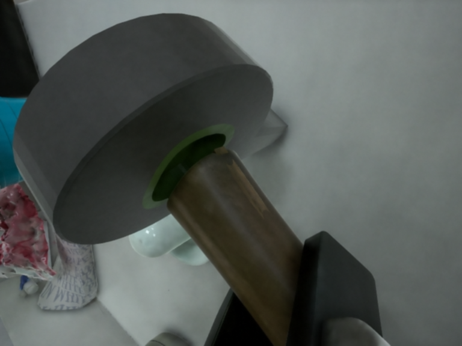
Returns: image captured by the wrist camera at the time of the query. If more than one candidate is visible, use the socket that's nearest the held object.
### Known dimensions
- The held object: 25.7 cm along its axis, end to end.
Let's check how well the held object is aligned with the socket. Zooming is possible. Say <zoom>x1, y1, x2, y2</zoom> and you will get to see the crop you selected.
<zoom>130, 110, 340, 320</zoom>
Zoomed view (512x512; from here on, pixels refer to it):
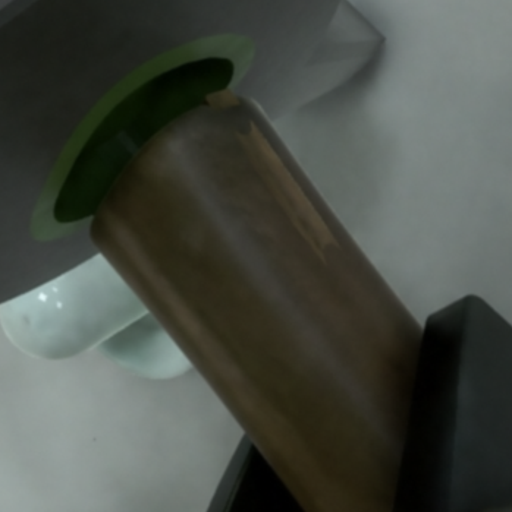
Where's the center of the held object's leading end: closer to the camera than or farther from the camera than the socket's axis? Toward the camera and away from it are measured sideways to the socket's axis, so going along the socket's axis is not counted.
farther
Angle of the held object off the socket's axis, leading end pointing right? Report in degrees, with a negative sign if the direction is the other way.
1
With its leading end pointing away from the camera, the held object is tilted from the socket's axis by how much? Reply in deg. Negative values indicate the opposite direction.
0
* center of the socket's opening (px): [146, 144]
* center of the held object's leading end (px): [165, 162]
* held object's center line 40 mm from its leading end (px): [336, 375]
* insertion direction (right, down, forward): [-0.65, -0.74, 0.21]
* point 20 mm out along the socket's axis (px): [230, 246]
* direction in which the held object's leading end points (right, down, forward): [-0.63, -0.75, 0.21]
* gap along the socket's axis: 3.2 mm
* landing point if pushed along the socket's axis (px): [153, 147]
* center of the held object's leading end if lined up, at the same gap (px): [158, 160]
